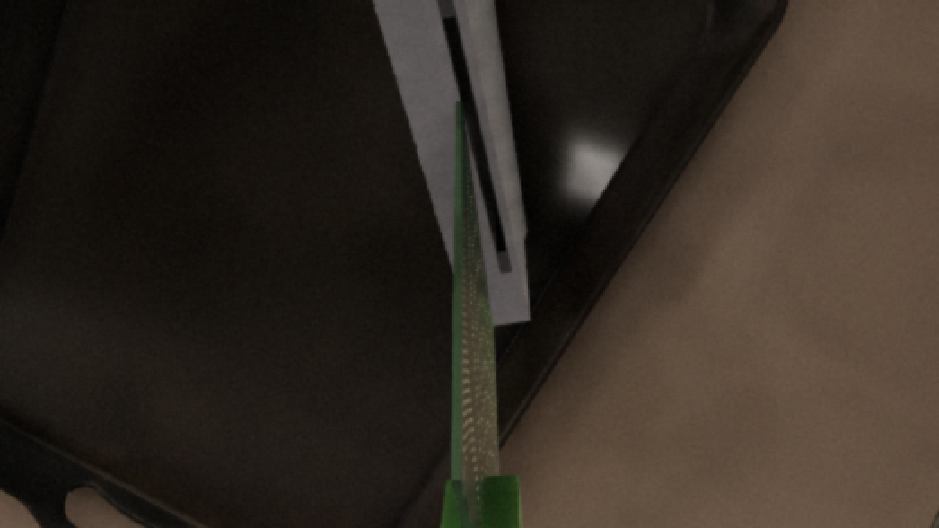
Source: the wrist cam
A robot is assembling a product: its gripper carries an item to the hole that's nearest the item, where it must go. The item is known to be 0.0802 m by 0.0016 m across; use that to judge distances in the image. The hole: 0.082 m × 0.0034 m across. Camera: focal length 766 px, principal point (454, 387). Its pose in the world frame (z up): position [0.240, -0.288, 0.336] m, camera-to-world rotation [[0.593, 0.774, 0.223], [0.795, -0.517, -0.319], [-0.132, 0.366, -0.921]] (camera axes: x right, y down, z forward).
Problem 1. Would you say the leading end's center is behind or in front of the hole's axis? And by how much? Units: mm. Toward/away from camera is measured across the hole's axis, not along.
Behind, 9.6 mm
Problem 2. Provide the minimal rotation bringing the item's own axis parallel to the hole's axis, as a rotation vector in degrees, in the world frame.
[2, 3, 0]
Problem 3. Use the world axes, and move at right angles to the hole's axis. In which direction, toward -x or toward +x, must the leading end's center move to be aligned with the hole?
-x
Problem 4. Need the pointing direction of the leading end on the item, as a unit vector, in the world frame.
[-0.40, 0.16, -0.90]
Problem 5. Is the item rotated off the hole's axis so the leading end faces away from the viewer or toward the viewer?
Away
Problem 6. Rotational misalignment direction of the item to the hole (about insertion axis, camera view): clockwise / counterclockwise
clockwise
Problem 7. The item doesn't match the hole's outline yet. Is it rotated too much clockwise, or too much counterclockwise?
It's rotated too much clockwise.
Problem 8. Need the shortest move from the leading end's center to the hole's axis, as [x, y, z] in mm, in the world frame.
[-6.1, 6.0, 4.5]
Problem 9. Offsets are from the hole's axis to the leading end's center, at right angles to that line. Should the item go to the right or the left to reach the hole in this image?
The right
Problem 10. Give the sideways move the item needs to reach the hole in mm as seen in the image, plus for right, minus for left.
+1.0 mm
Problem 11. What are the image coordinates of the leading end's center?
(477, 230)
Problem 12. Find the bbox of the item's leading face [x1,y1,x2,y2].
[455, 99, 493, 331]
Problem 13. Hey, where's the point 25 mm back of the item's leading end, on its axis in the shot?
(478, 284)
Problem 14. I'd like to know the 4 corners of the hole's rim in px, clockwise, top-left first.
(442, 18), (455, 16), (506, 250), (496, 252)
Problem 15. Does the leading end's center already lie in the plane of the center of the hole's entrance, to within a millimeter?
No
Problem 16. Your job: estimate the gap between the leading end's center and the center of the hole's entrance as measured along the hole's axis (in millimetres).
26.6 mm
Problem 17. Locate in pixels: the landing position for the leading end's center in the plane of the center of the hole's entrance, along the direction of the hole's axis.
(476, 176)
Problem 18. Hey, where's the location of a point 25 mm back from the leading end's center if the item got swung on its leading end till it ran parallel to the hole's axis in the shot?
(478, 288)
